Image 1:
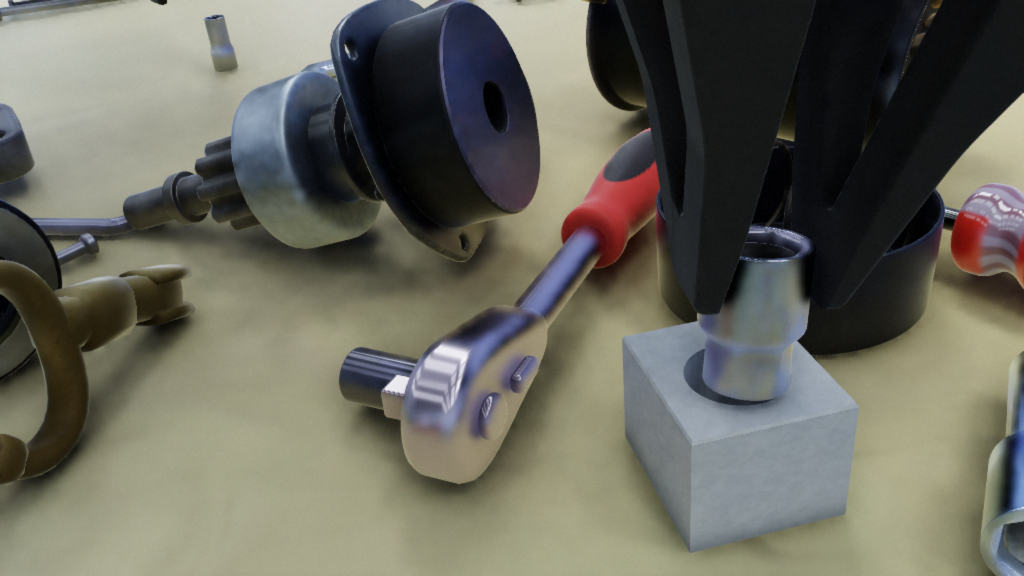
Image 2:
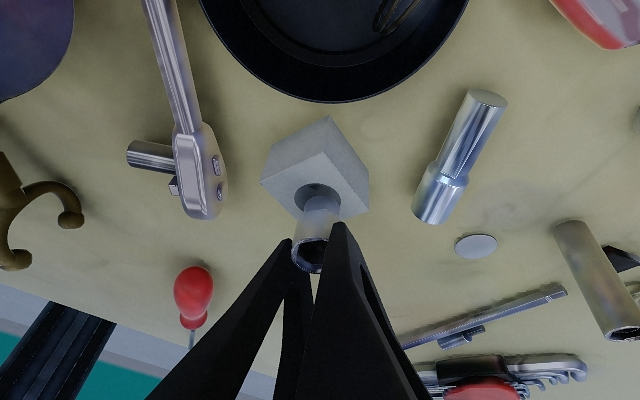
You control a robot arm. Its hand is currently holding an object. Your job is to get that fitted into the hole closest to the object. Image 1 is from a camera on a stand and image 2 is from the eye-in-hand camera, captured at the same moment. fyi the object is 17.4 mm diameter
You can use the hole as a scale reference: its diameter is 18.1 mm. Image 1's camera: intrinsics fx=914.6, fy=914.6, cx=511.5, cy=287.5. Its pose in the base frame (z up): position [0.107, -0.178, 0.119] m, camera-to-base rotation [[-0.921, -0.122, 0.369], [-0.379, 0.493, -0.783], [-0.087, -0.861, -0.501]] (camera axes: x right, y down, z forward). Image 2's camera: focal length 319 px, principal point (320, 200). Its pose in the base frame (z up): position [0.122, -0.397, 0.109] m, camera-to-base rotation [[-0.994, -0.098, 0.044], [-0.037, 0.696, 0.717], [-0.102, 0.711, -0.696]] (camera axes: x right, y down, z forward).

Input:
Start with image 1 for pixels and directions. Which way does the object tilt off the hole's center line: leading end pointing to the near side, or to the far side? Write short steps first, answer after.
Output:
If it were straight, the object would be seen about 54° from end-on
It's seen about 63° from end-on
Its back end leans 63 - 54 = 9° to the far side, so its leading end points to the near side
Answer: Near side

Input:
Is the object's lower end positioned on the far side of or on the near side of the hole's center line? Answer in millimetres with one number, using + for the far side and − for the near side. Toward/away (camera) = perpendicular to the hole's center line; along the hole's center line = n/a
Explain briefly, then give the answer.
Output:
Image 1: leading end at (745, 380), hole at (736, 373)
Image 2: leading end at (322, 210), hole at (317, 200)
Let g be the gap along the axis, d the offset away from image 1's camera, and s the offset to the right in image 1
s ≈ 1.5 mm
In image 1 it looks -1.2 mm out along the axis: 0.81 g + 0.58 d = -1.2
In image 2 it looks 3.4 mm out along the axis: 0.72 g - 0.68 d - 0.15 s = 3.4
Solving: g = 1.3 mm, d = -3.9 mm
Answer: -3.9

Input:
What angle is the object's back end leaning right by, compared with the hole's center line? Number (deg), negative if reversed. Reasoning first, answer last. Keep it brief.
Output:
Leading end at (745, 380)
20 mm back along its center line: (755, 269)
If it were straight, that would be at (750, 277)
The difference has a component of 4.8 px right
At about 6.51 px/mm, that's 4.8 / 6.51 = 0.7 mm
Its back end leans asin(0.7 / 20) = 2° that way, so its leading end points left
Answer: 2
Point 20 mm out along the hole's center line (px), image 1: (741, 272)
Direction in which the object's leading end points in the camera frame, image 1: [0.01, 0.93, 0.37]
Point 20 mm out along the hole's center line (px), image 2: (311, 242)
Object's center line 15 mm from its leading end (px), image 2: (319, 236)
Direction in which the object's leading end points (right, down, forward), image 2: [0.08, -0.59, 0.80]
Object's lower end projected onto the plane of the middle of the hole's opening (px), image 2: (322, 207)
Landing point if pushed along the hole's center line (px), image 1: (745, 387)
